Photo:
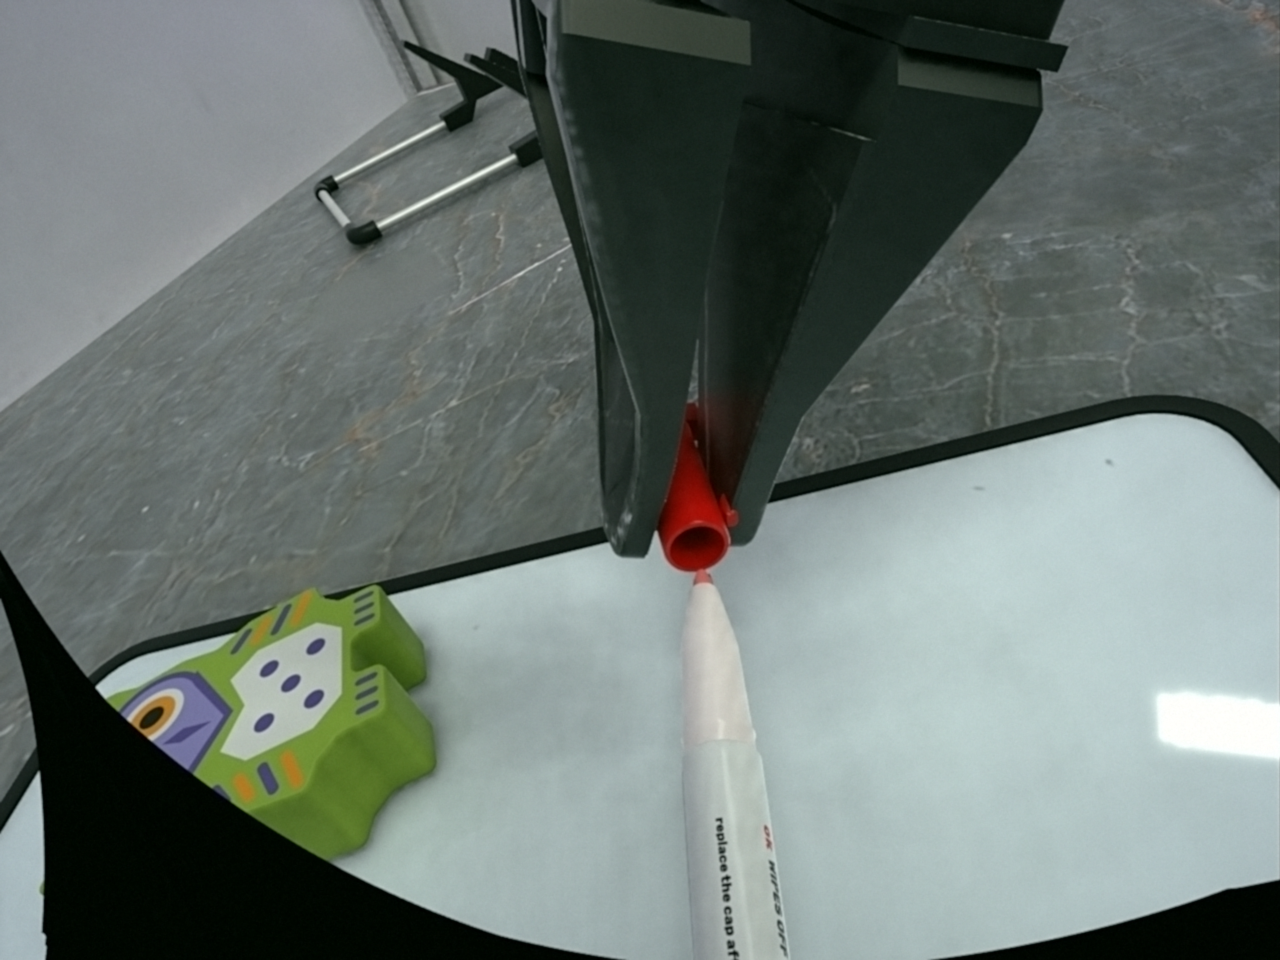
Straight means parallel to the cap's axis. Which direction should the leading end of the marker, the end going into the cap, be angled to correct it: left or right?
left

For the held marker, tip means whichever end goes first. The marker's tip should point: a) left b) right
a

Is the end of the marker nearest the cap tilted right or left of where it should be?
right

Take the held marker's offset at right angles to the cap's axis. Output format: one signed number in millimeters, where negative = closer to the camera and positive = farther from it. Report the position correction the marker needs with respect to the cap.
-2
